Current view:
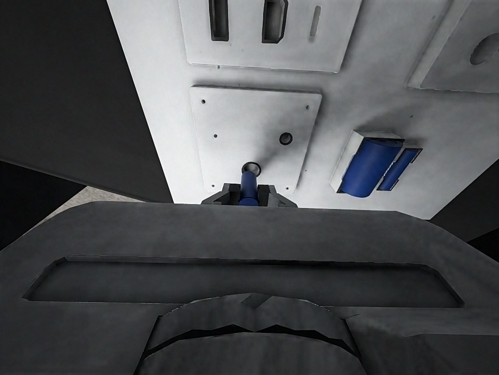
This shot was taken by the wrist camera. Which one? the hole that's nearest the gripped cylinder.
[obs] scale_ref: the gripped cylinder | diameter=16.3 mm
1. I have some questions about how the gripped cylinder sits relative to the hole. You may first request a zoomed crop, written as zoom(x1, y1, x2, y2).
zoom(190, 150, 290, 250)
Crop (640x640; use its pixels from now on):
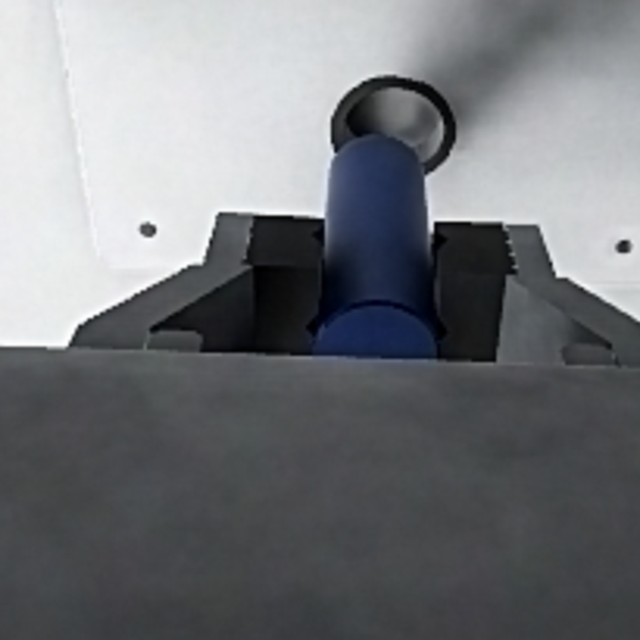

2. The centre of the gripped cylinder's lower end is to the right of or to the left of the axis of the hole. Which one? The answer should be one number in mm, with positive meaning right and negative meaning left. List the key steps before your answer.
Leading end at (376, 177), hole at (393, 133)
Gap along the axis ≈ 9.3 mm
Pushed straight in, it lands at (376, 147)
Its miss has a component of 17.4 px left
Scale that way ≈ 5.69 px/mm
Offset = 17.4 / 5.69 = 3.1 mm
Final answer: -3.1

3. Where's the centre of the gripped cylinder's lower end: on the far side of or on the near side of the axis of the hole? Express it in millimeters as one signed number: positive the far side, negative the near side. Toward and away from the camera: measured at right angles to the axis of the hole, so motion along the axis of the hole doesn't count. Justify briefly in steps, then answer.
Leading end at (376, 177), hole at (393, 133)
Gap along the axis ≈ 9.3 mm
Pushed straight in, it lands at (376, 147)
Its miss has a component of 14.1 px to the far side
Scale that way ≈ 4.83 px/mm
Offset = 14.1 / 4.83 = 2.9 mm
Final answer: 2.9

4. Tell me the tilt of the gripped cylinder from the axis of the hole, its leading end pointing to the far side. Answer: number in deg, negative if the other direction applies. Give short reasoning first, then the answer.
If it were straight, the gripped cylinder would be seen about 34° from end-on
It's seen about 27° from end-on
Its tail end leans 34 - 27 = 7° to the near side, so its leading end points to the far side
Final answer: 7

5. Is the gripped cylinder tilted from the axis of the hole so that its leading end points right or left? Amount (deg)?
0°

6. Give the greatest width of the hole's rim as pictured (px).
101

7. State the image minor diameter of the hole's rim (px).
86

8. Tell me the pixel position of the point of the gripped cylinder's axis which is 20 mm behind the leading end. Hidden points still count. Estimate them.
(376, 236)

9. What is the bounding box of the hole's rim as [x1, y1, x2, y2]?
[343, 88, 444, 174]

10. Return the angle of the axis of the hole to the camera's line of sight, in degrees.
32

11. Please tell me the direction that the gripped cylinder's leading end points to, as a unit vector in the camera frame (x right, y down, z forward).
[-0.01, -0.51, 0.86]

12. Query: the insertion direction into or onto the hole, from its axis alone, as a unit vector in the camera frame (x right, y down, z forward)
[-0.01, -0.61, 0.79]

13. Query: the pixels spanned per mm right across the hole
5.7

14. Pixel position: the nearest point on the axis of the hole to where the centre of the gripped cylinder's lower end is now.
(394, 162)

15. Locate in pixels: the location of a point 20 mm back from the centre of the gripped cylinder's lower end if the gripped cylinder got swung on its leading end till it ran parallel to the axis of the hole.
(376, 250)

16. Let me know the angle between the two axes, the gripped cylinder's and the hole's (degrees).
7
